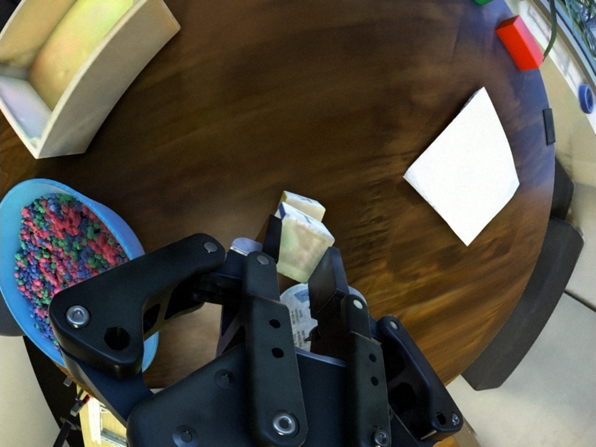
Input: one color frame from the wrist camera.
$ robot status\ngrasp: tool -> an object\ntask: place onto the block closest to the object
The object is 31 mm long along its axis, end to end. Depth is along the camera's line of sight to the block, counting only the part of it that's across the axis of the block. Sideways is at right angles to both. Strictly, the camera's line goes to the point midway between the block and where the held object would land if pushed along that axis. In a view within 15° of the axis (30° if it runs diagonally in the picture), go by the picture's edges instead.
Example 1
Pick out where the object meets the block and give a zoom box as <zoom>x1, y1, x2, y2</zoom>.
<zoom>220, 150, 370, 300</zoom>
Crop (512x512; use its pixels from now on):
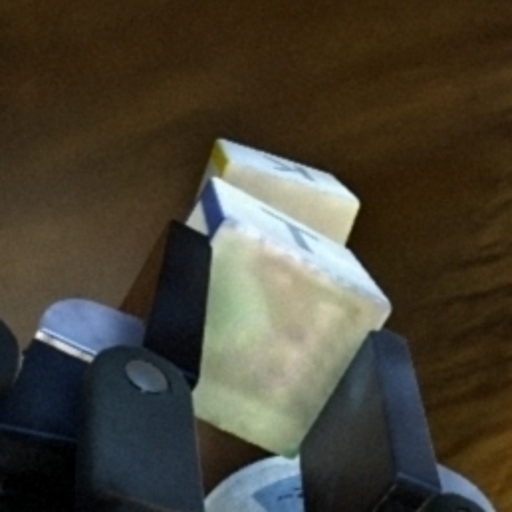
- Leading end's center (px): [241, 283]
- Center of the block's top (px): [272, 247]
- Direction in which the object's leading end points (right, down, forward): [-0.13, -0.27, 0.95]
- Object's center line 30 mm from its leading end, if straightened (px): [264, 344]
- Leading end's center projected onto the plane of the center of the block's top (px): [228, 250]
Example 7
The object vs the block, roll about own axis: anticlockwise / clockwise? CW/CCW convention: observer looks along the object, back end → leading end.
Clockwise
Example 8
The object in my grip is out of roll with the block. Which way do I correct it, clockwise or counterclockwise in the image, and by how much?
Counterclockwise, by 11°.
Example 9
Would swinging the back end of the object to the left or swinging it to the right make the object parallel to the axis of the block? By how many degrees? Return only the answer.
0°
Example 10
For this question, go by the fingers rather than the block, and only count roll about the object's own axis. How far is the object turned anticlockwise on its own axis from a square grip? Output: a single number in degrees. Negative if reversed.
-1
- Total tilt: 1°
